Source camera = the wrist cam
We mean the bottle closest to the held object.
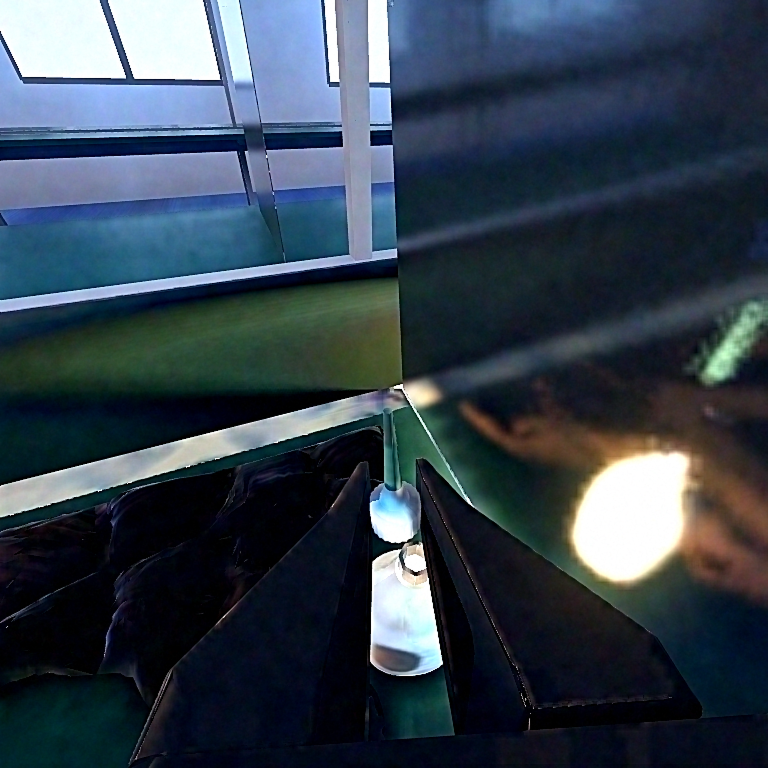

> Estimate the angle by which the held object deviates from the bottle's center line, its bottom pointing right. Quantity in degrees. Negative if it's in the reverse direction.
4

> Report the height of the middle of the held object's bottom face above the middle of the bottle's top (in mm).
20.5

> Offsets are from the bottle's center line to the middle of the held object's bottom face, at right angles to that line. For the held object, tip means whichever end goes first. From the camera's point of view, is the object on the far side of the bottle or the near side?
The far side

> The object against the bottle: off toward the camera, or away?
away

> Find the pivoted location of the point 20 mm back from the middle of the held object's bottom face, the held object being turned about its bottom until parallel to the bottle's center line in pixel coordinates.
(397, 481)

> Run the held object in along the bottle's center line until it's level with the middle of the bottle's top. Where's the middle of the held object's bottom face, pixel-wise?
(394, 549)

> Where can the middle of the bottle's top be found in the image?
(416, 557)

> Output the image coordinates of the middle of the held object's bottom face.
(396, 519)

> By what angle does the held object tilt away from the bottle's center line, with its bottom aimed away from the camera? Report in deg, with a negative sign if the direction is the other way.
-1
